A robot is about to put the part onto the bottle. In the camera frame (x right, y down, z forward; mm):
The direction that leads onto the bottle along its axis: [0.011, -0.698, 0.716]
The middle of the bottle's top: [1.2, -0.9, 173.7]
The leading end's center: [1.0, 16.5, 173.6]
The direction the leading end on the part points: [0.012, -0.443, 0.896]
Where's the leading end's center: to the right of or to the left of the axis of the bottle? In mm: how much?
0 mm
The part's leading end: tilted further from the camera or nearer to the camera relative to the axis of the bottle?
Further
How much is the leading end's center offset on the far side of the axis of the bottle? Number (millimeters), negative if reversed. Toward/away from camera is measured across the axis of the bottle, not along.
12
